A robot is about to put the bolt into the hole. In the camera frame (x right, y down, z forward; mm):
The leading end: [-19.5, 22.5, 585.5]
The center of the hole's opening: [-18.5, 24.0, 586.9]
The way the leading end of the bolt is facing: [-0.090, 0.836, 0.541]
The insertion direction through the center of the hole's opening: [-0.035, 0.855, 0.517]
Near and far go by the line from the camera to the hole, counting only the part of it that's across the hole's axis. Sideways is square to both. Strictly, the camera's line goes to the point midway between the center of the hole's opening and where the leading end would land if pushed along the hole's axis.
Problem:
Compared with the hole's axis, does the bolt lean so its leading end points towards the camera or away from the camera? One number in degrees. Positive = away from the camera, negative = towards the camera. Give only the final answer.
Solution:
2
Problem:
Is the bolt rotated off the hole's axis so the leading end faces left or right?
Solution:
left
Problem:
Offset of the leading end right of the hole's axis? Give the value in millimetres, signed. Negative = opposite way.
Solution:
-1.0
